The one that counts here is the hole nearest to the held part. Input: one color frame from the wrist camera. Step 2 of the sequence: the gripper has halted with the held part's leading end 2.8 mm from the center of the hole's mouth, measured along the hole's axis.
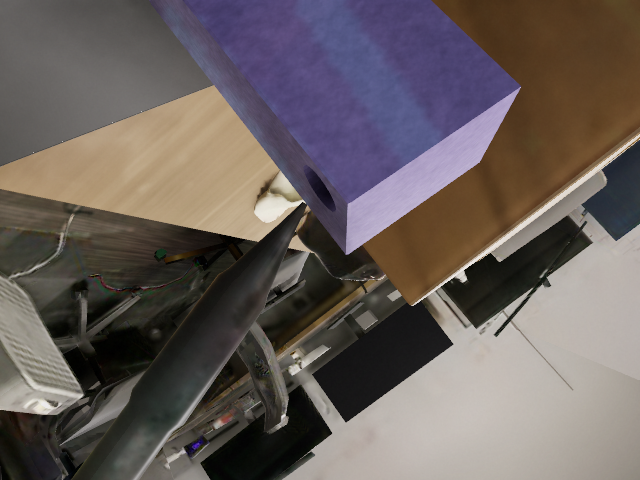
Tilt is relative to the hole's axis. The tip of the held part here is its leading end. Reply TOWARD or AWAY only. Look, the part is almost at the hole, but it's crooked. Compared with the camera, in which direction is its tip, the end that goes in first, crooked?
AWAY

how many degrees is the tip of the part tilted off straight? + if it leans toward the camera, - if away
-4°

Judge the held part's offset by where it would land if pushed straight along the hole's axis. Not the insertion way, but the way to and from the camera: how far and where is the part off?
5.9 mm too far from the camera

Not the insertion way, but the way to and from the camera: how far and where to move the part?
5.9 mm closer to the camera

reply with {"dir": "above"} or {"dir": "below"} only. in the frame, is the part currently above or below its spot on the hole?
{"dir": "below"}

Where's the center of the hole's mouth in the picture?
[319, 188]

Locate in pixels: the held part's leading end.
[304, 203]

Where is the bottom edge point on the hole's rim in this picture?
[334, 212]

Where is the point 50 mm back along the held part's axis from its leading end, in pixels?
[144, 426]

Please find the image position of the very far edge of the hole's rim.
[314, 192]

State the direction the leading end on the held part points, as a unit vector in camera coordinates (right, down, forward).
[0.56, -0.80, 0.19]

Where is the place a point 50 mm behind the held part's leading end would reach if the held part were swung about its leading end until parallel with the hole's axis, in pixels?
[77, 355]

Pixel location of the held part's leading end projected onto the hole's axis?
[307, 196]

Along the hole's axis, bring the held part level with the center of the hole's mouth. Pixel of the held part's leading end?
[316, 195]

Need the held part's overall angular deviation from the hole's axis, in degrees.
20°
